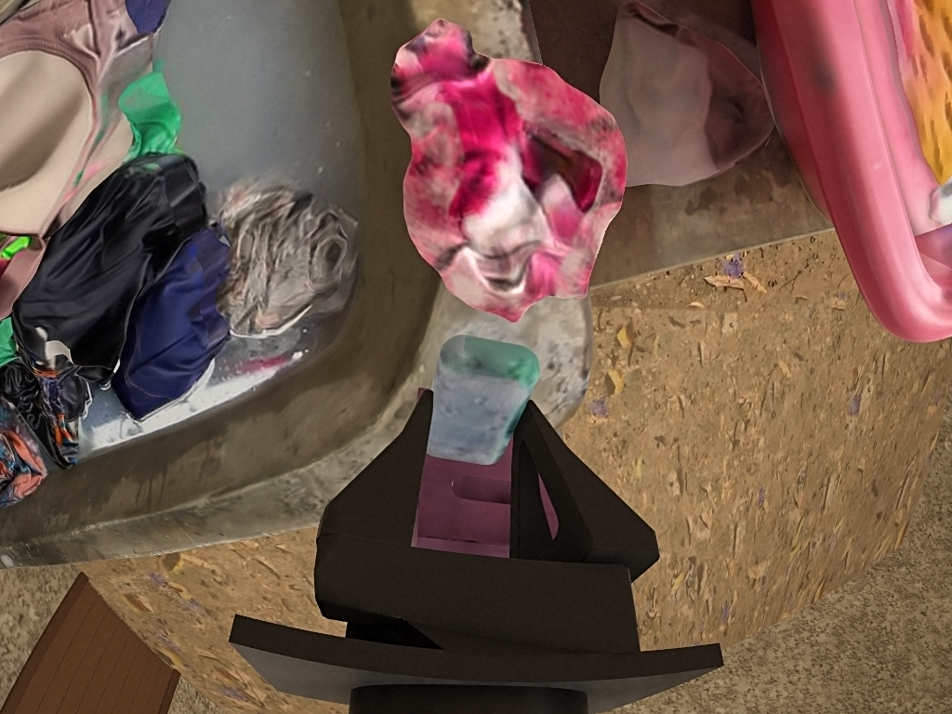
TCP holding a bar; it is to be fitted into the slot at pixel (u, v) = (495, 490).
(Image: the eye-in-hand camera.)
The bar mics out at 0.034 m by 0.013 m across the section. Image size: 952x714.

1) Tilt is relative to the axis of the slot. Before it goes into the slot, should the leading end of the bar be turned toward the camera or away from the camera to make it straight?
toward
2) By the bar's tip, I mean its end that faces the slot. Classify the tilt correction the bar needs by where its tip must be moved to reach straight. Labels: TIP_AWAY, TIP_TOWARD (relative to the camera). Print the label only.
TIP_TOWARD
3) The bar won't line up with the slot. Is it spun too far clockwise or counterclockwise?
It's spun 3° too far clockwise.
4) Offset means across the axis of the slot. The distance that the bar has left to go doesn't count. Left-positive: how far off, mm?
19.0 mm
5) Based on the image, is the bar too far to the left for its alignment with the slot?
Yes
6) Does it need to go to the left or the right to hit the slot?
right
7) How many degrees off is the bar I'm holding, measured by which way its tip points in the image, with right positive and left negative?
-4°
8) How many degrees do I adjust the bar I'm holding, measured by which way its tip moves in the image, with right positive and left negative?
4°
